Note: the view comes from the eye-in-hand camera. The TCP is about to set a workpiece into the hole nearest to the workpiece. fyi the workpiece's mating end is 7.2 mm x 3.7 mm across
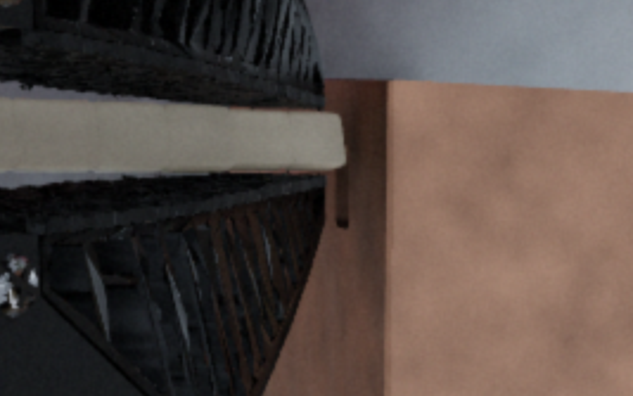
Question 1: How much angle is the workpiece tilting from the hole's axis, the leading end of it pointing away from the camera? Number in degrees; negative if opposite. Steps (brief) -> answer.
If it were straight, the workpiece would be seen about 76° from end-on
It's seen about 58° from end-on
Its rear end leans 76 - 58 = 18° towards the camera, so its leading end points away from the camera
Answer: +18
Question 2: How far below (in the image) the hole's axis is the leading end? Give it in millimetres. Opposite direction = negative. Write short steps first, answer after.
Leading end at (337, 142), hole at (342, 186)
Gap along the axis ≈ 1.3 mm
Pushed straight in, it lands at (348, 142)
Its miss has a component of 44.1 px up in the image
Scale that way ≈ 8.37 px/mm
Offset = 44.1 / 8.37 = 5.3 mm
Answer: -5.3
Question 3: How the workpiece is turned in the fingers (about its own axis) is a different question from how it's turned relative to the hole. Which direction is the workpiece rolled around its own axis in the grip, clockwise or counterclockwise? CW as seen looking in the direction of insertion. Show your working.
Across its leading end, its midline runs from (333, 115) to (340, 169)
Square in the fingers, that would run from (336, 114) to (337, 169)
So it's rolled about 12° counterclockwise
Answer: counterclockwise
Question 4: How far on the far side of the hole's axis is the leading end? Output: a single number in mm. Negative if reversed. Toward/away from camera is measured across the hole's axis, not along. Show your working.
Leading end at (337, 142), hole at (342, 186)
Gap along the axis ≈ 1.3 mm
Pushed straight in, it lands at (348, 142)
Its miss has a component of 5.9 px towards the camera
Scale that way ≈ 2.13 px/mm
Offset = 5.9 / 2.13 = 2.8 mm
Answer: -2.8
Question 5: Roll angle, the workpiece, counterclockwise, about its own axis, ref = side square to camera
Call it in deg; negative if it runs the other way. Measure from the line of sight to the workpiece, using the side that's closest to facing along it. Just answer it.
+12
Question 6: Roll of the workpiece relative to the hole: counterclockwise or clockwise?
counterclockwise
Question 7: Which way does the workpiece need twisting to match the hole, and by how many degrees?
Clockwise, 14°
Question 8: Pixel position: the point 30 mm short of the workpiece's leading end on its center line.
(83, 136)
